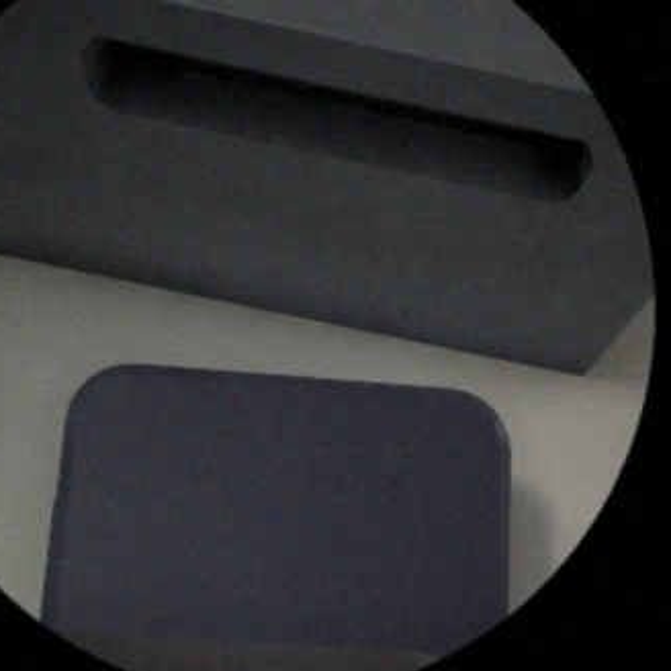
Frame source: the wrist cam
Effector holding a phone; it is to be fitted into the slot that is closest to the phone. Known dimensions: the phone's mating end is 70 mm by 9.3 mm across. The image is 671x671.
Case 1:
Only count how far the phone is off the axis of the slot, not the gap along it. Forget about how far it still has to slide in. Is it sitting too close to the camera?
No
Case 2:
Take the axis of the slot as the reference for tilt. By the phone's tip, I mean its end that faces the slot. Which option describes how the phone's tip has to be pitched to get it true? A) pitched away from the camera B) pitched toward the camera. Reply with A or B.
A
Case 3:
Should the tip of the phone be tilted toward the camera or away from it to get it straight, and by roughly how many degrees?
Away from the camera, 9°
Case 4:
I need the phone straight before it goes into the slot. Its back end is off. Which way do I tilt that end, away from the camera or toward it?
Toward the camera.
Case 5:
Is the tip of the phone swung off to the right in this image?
No.
